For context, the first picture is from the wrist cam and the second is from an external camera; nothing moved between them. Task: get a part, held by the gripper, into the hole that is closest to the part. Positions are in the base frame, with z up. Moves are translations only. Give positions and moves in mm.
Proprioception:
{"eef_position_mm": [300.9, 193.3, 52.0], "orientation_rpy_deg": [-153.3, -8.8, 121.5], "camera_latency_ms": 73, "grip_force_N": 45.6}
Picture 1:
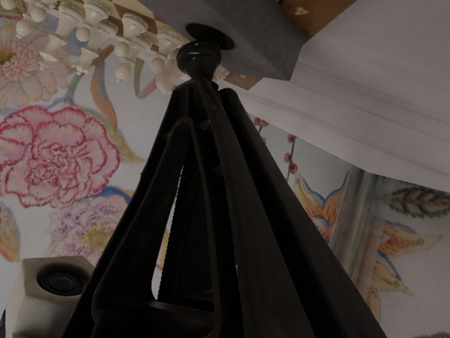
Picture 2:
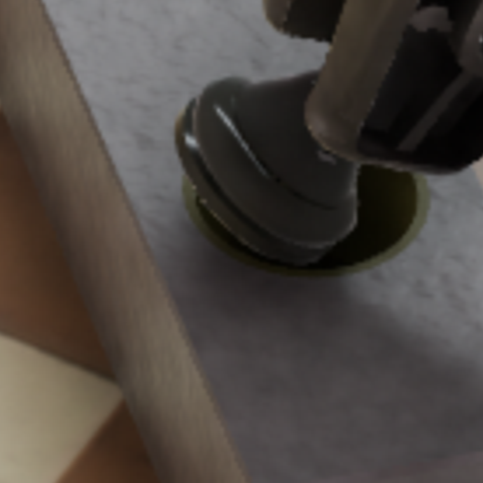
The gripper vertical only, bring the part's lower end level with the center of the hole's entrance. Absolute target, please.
[300.9, 193.3, 47.1]
